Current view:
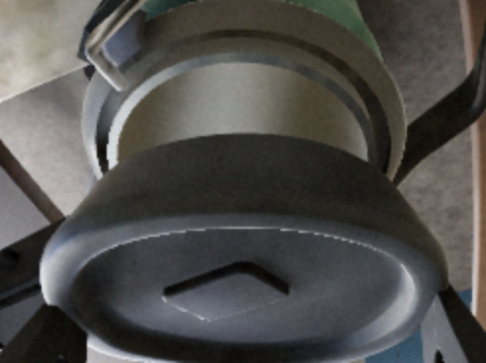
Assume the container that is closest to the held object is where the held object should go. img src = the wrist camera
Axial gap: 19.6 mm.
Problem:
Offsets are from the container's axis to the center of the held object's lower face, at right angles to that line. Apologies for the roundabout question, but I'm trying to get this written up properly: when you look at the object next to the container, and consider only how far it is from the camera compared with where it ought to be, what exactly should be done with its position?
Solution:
Move it closer to the camera
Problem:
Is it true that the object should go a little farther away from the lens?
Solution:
No
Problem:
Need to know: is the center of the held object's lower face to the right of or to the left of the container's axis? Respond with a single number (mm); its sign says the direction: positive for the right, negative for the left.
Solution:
0.0
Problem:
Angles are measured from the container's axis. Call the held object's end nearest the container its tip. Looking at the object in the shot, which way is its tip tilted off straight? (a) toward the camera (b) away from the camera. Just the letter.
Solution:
a
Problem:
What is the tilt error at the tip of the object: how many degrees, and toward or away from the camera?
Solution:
9° toward the camera
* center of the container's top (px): (241, 172)
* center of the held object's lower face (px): (238, 242)
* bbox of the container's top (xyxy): [106, 54, 375, 255]
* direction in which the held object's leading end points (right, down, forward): [0.01, -0.82, 0.57]
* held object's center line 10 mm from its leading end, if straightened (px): (236, 277)
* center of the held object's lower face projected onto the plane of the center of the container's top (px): (241, 183)
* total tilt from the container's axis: 9°
